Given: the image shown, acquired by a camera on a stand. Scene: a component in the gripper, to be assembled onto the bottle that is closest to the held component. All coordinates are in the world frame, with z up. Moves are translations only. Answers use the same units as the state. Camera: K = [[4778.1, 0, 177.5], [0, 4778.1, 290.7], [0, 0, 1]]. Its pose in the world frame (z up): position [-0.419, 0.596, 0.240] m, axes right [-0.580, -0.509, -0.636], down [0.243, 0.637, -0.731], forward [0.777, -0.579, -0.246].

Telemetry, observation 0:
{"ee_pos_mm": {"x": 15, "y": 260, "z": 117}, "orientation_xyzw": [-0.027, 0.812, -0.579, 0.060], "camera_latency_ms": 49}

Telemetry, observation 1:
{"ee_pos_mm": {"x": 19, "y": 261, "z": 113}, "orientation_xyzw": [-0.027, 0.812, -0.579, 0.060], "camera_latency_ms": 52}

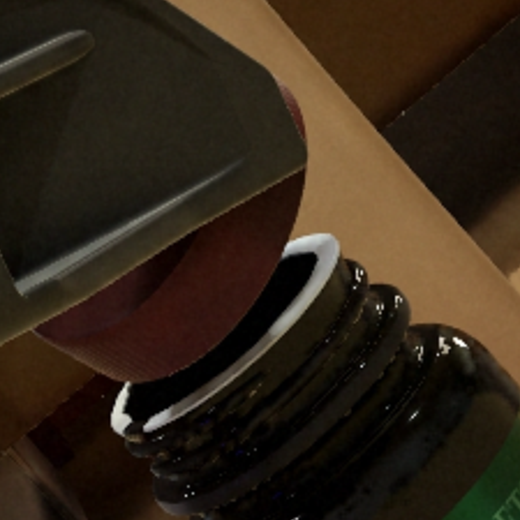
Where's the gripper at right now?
{"x": 19, "y": 261, "z": 113}
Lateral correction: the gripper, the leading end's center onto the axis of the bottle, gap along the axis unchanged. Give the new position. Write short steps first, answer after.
Now at {"x": 19, "y": 261, "z": 113}
Move by {"x": 19, "y": -8, "z": 0}
x: 19 + 19 = 38
y: 261 - 8 = 253
z: 113 + 0 = 113
Final answer: {"x": 38, "y": 253, "z": 113}
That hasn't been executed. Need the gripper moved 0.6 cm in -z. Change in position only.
{"x": 0, "y": 0, "z": -6}
